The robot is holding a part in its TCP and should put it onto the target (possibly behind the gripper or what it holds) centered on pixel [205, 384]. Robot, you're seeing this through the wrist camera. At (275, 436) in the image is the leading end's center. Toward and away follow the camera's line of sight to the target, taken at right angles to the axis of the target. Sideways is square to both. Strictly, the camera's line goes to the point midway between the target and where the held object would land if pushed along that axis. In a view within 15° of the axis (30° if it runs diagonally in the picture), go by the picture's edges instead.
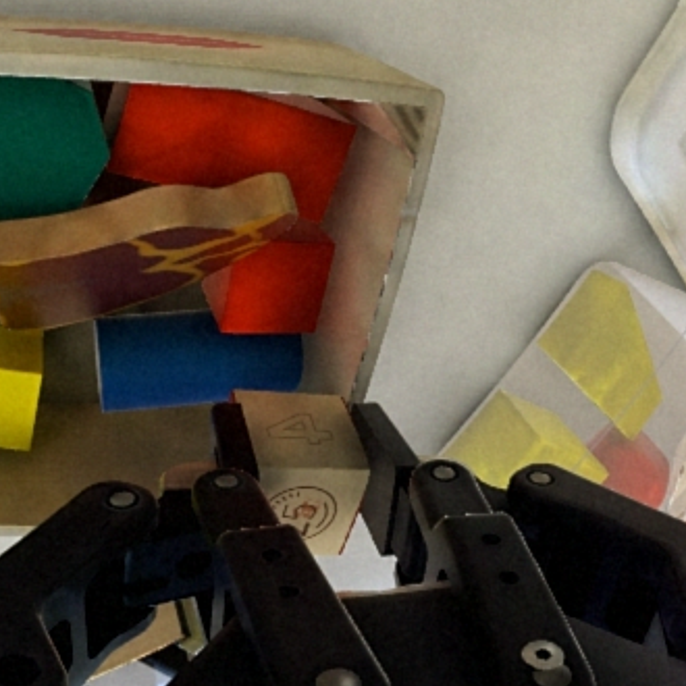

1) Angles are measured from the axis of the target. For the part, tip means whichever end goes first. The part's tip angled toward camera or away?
away
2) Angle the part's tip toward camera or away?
toward
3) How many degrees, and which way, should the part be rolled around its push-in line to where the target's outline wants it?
7° counterclockwise.
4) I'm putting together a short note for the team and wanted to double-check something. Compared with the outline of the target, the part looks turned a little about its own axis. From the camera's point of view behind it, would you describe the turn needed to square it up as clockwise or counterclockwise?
Counterclockwise
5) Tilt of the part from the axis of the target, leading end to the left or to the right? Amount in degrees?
right, 6°
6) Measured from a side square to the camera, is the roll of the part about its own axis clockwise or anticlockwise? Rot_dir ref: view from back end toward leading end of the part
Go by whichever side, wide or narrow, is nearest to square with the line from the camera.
clockwise
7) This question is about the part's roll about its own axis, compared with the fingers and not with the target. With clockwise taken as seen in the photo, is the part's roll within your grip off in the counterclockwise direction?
No
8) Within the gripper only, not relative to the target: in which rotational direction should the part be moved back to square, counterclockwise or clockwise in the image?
Counterclockwise
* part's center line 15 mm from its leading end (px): (285, 473)
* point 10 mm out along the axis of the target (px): (212, 405)
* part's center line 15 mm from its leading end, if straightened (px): (292, 474)
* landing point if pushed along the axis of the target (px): (246, 370)
